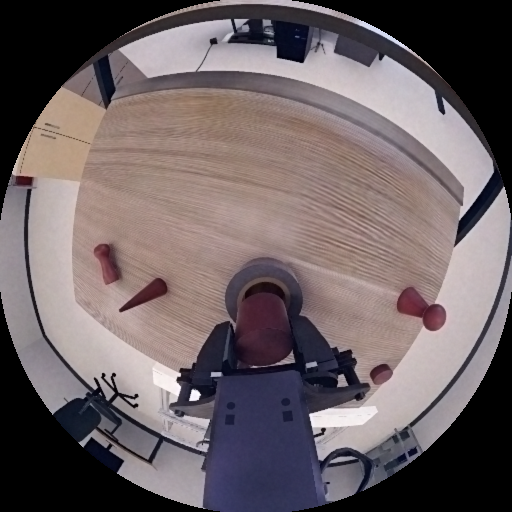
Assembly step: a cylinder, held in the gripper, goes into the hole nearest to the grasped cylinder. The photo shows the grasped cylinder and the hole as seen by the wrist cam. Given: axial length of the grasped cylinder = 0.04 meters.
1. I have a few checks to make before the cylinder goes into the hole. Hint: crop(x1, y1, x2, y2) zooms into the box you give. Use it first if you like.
crop(200, 250, 320, 370)
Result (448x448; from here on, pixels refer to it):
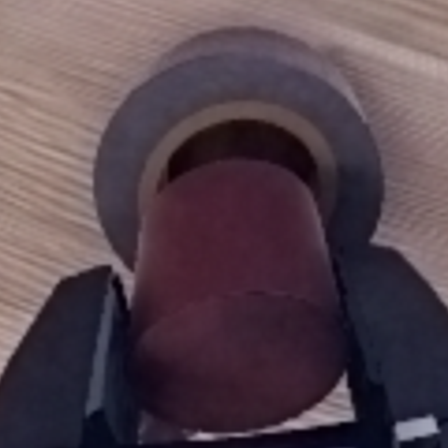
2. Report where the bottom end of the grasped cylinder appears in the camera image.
[227, 233]
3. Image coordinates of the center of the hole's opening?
[236, 197]
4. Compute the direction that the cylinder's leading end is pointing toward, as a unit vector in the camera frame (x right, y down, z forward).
[-0.01, -0.34, 0.94]
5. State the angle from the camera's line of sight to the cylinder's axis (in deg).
38
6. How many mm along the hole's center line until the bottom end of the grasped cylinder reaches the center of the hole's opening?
15.0 mm
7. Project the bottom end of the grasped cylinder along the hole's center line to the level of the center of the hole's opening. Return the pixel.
[231, 204]
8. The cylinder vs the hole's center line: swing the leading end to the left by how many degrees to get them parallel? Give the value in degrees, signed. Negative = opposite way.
-7
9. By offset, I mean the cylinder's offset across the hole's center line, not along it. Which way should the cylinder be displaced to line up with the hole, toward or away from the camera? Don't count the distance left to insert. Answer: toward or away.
toward
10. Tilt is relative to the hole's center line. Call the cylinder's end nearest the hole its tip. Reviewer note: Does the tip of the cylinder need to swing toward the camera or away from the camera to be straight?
The tip needs to swing 9° away from the camera.
